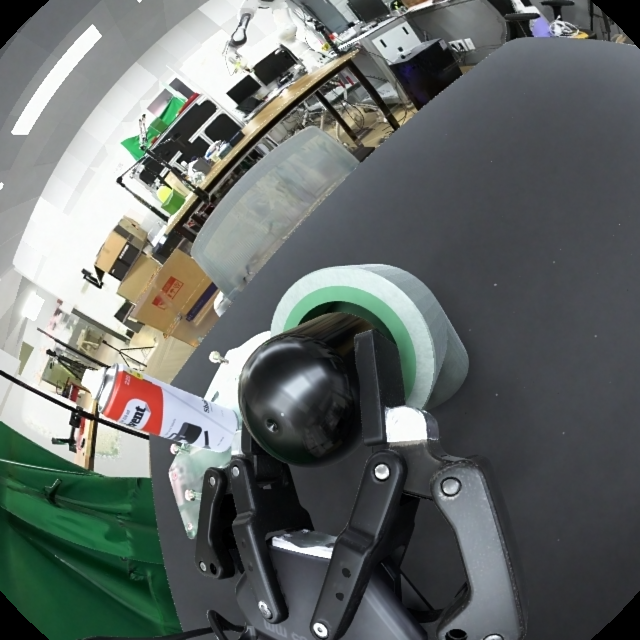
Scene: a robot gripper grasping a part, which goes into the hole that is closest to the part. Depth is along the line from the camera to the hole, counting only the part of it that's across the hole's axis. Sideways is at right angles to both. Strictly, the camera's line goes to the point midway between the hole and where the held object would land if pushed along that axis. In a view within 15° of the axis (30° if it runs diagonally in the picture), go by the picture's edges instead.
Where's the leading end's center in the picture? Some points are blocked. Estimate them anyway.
[342, 369]
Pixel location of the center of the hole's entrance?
[341, 361]
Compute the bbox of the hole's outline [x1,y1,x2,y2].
[291, 301, 400, 415]
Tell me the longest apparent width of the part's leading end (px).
114 px
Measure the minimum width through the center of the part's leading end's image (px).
97 px
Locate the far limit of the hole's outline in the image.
[305, 388]
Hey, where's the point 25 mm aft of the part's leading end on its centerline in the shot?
[315, 391]
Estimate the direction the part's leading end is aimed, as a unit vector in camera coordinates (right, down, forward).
[0.49, -0.20, 0.85]
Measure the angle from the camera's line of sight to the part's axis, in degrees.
32.9°
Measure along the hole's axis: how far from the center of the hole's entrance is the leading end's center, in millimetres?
3 mm
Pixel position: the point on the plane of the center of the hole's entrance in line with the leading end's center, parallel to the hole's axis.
[345, 367]
